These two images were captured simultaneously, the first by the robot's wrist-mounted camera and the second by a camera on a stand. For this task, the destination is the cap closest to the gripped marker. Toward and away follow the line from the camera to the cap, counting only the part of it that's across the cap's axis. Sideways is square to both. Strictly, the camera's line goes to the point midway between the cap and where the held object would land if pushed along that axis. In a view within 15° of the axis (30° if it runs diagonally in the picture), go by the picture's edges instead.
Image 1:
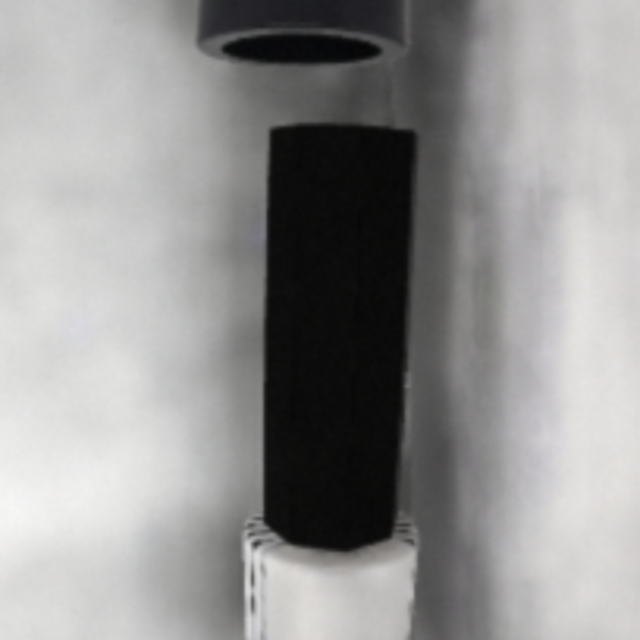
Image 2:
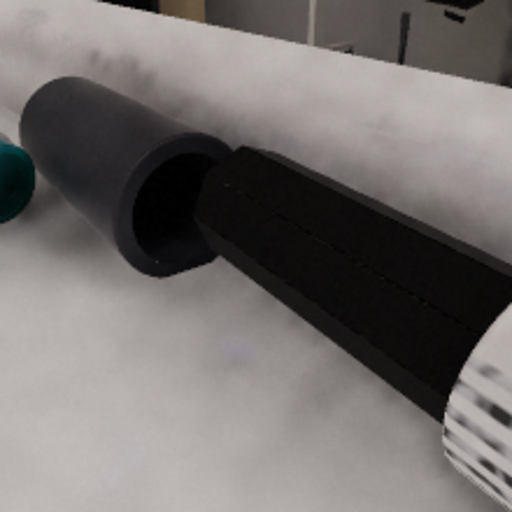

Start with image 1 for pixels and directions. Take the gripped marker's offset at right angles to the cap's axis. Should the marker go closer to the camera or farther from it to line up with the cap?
Farther

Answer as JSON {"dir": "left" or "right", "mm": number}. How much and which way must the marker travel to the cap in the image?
{"dir": "left", "mm": 4.2}
